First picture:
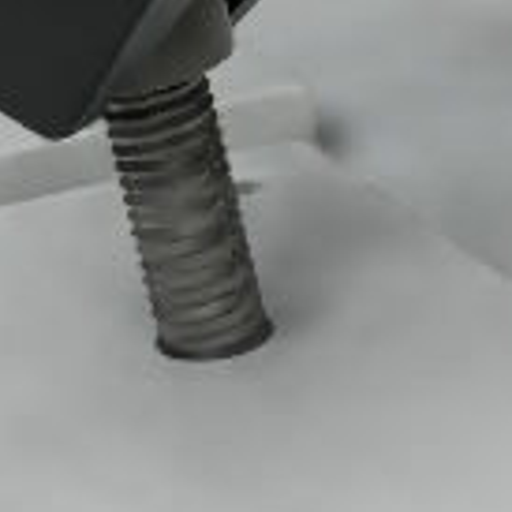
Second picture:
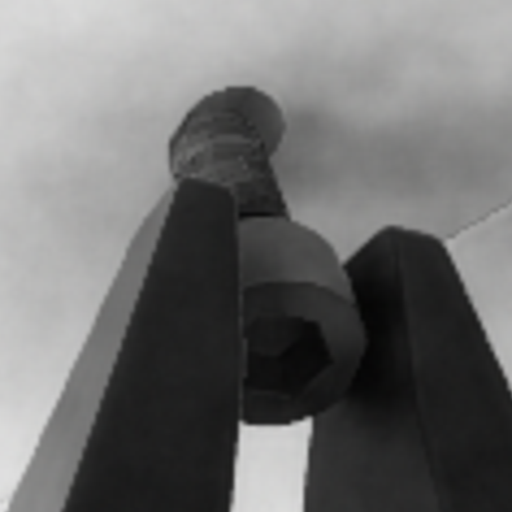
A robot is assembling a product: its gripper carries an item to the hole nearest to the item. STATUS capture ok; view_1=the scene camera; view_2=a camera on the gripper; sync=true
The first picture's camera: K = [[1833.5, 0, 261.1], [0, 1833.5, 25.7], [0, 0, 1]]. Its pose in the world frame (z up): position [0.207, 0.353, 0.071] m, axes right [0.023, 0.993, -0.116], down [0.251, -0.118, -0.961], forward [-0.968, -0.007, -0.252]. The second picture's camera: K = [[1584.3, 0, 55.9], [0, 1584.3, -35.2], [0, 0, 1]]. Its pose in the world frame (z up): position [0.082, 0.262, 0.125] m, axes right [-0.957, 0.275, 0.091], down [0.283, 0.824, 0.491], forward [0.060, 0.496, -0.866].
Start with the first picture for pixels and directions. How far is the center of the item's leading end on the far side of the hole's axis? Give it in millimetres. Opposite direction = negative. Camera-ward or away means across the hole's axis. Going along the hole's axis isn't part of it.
-2.0
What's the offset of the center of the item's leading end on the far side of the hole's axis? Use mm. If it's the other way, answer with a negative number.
-2.0
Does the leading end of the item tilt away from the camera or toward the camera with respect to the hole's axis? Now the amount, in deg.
0.6° toward
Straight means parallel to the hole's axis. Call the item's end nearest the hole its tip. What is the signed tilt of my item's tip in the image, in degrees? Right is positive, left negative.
5.8°
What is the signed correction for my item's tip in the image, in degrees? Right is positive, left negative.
-5.8°
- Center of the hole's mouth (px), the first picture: x=214, y=333
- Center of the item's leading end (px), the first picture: x=211, y=325
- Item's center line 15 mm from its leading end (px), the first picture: x=165, y=137
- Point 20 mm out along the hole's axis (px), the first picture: x=180, y=79
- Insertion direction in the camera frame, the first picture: [0.12, 0.96, 0.25]
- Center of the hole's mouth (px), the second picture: x=233, y=131
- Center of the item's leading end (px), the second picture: x=213, y=148
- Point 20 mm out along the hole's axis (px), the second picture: x=283, y=286
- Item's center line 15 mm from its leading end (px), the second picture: x=244, y=247
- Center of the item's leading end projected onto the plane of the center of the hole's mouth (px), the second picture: x=210, y=138
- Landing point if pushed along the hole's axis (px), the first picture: x=214, y=344
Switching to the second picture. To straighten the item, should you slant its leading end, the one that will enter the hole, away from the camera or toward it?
toward
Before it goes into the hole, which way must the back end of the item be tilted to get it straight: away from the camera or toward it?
The back end must be tilted 5.8° away from the camera.
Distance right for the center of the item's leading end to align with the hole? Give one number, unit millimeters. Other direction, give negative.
2.0
